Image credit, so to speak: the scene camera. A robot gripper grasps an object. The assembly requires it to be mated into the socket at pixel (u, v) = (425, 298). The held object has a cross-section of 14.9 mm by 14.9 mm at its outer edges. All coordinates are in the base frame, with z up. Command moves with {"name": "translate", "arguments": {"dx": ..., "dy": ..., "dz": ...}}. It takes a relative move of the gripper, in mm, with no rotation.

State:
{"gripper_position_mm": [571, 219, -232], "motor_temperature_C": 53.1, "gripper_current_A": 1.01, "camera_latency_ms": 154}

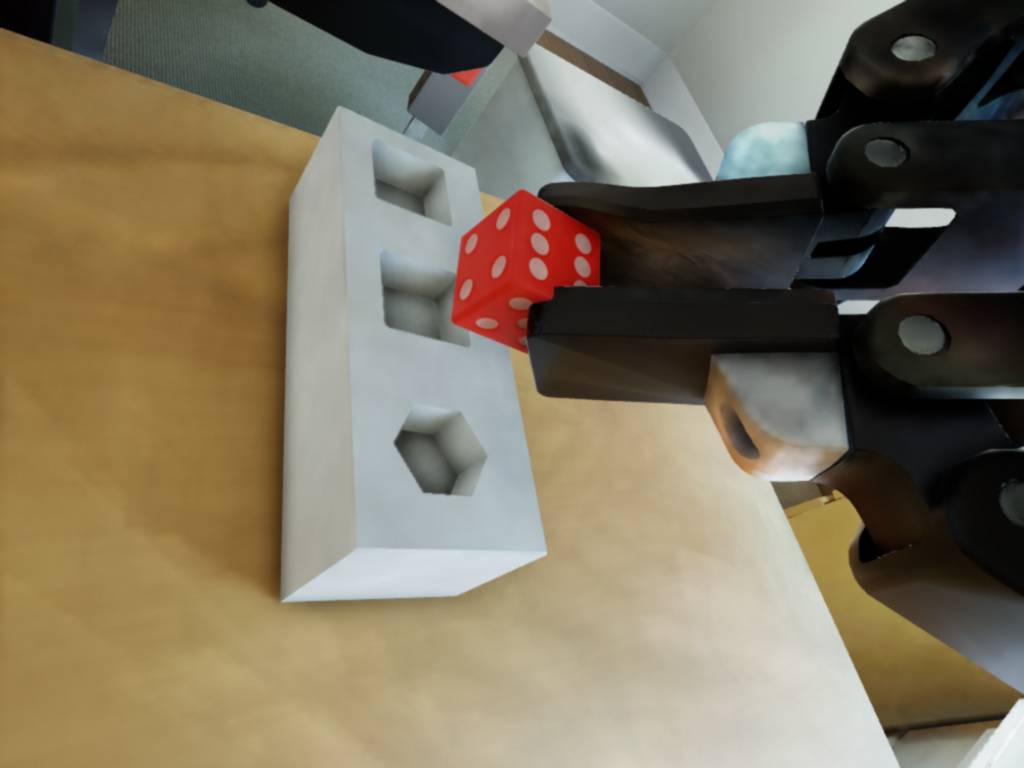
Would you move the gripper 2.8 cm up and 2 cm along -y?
{"name": "translate", "arguments": {"dx": 0, "dy": -20, "dz": 28}}
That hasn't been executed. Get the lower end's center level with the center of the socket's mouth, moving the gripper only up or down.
{"name": "translate", "arguments": {"dx": 0, "dy": 0, "dz": -16}}
